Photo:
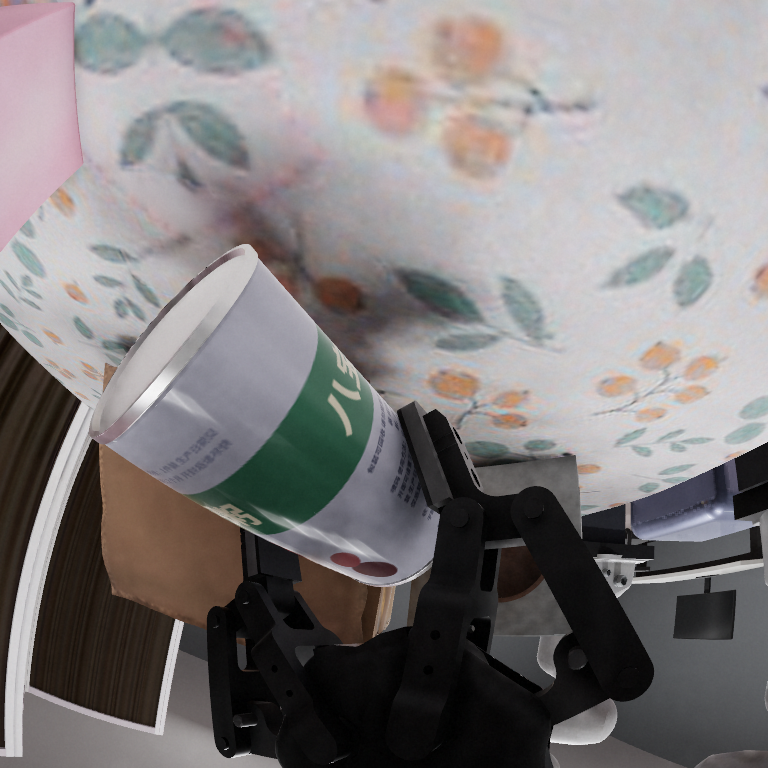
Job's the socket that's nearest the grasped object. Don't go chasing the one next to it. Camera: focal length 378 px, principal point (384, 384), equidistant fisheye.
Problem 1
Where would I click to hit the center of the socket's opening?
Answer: (500, 549)
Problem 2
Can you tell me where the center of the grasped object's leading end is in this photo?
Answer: (390, 515)
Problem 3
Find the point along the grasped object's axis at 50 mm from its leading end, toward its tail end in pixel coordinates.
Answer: (317, 463)
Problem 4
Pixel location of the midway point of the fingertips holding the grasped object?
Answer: (335, 462)
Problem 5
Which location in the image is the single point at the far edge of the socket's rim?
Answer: (460, 529)
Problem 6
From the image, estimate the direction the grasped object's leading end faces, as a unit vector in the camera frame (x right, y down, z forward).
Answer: [0.51, 0.60, 0.62]
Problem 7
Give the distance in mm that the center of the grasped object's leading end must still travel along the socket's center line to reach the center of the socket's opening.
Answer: Hard to tell when looking along the axis: about 100 to 128 mm. A look from the side would settle it.
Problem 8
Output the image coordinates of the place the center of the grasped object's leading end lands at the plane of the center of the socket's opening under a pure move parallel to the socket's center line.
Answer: (471, 552)
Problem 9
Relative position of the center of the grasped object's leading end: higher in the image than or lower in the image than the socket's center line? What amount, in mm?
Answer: Lower, 11 mm
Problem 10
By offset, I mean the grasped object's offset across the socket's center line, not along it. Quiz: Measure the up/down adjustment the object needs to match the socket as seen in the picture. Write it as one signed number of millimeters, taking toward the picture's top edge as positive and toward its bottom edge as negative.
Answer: +11 mm
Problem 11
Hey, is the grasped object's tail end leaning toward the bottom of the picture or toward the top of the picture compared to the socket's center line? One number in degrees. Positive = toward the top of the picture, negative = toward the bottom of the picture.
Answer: 5
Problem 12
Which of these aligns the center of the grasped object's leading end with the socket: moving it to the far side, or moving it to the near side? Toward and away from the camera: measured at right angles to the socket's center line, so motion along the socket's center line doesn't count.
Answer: Near side
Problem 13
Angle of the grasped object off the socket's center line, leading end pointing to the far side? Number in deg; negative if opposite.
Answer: -6
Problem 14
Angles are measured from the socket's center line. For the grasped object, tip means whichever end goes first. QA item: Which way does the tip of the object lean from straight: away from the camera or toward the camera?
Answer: The tip leans 6° toward the camera.
